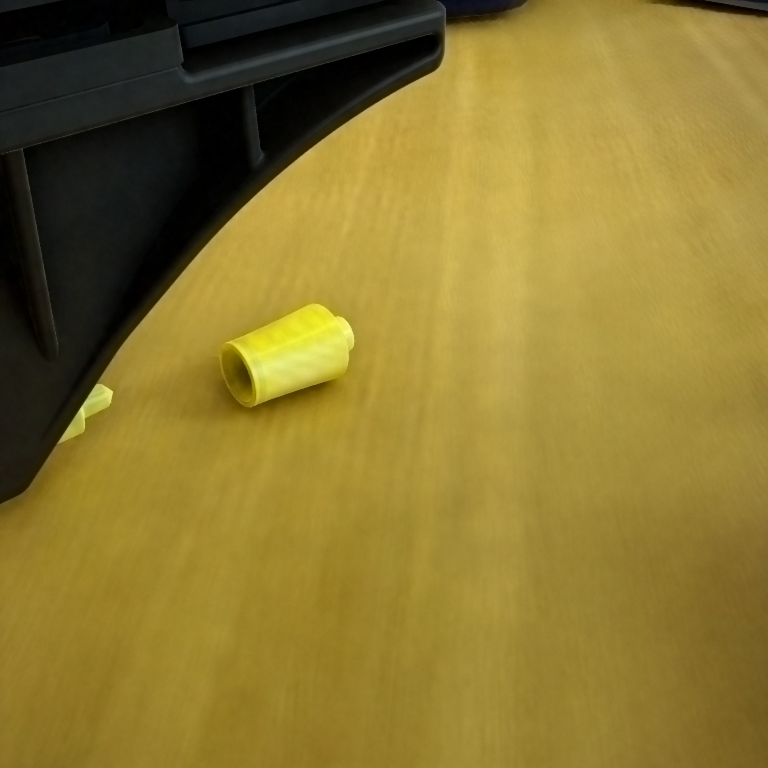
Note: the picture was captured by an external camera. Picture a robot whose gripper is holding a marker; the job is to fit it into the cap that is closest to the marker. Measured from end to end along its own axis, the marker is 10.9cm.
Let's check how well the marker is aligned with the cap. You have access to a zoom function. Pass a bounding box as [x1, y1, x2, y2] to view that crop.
[20, 190, 300, 470]
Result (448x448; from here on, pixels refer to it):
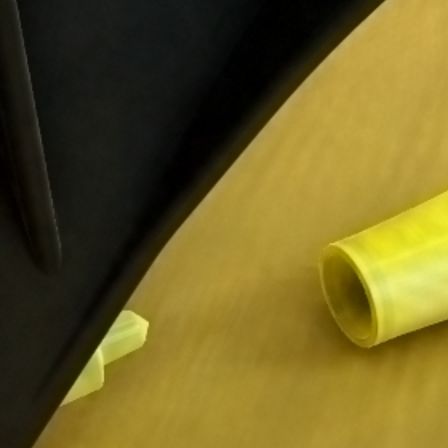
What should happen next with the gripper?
Move the marker 6.6 mm down in the image and 4.7 mm toward the camera. Then guide it straight in.
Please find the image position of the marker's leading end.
(149, 322)
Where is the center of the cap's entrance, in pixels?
(347, 297)
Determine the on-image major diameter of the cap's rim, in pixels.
89 px
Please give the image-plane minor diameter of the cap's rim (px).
36 px
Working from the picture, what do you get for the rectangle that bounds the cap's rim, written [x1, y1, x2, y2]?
[323, 254, 371, 338]
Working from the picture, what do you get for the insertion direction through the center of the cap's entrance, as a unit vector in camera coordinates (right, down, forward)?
[0.77, -0.35, 0.54]
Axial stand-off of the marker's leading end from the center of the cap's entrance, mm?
25.7 mm
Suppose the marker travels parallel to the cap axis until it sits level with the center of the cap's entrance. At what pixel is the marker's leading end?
(317, 259)
